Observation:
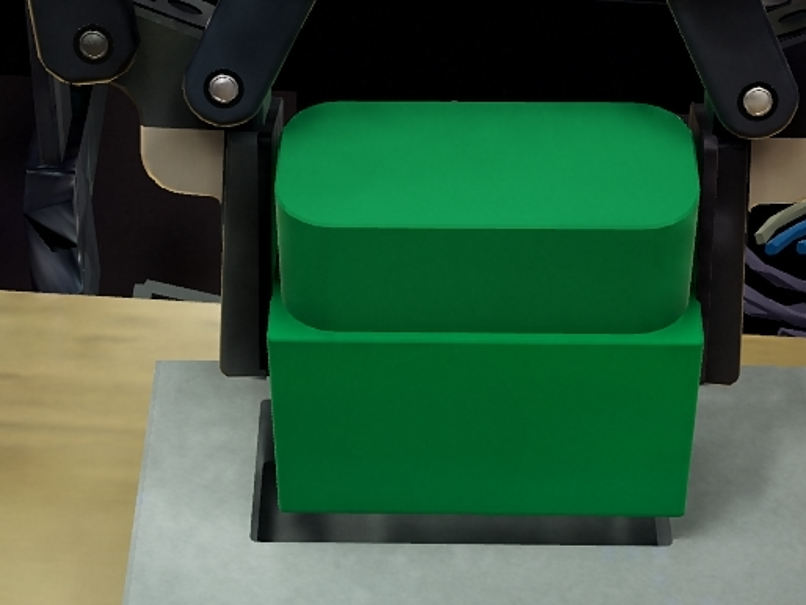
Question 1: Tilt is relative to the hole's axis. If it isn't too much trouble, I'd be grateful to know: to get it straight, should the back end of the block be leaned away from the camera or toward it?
Away
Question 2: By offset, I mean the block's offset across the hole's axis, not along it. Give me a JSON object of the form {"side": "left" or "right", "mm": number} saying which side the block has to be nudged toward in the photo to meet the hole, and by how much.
{"side": "left", "mm": 3.3}
